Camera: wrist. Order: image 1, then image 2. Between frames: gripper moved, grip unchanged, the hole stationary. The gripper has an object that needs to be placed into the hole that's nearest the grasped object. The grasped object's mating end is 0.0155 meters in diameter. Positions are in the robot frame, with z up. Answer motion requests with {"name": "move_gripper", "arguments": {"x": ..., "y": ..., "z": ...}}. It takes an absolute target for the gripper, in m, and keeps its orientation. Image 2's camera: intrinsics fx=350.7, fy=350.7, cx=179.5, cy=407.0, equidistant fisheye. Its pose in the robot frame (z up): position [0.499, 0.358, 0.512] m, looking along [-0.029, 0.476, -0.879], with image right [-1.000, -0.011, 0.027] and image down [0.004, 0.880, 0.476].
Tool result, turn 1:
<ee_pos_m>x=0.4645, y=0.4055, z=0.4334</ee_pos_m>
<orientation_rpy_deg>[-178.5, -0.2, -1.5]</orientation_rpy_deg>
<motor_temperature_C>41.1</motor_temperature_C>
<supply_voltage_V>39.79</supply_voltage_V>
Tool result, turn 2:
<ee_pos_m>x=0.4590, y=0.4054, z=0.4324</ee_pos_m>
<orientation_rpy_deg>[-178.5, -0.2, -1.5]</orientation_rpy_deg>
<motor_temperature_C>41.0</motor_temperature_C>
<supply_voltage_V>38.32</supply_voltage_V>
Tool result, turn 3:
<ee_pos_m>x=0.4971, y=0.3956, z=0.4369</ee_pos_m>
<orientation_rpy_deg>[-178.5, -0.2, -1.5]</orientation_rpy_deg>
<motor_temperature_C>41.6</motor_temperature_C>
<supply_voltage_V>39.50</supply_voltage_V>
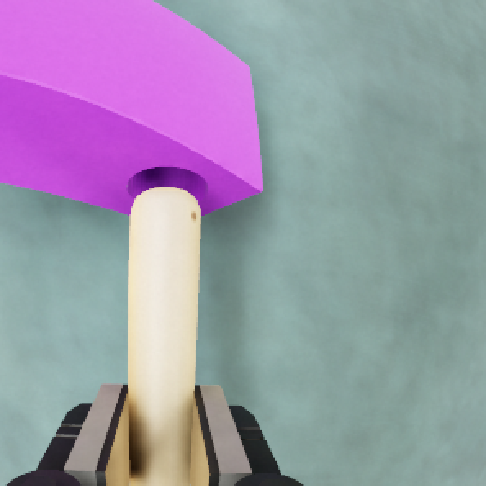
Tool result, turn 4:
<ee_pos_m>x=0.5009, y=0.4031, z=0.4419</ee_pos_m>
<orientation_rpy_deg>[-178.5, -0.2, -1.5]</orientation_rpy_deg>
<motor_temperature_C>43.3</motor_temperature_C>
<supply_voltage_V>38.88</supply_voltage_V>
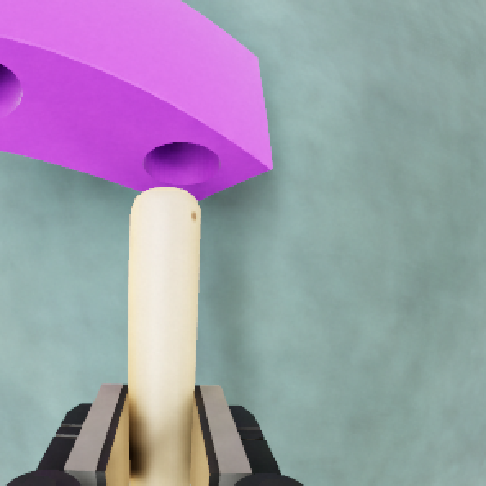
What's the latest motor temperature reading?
43.3 C
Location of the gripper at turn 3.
x=0.4971, y=0.3956, z=0.4369
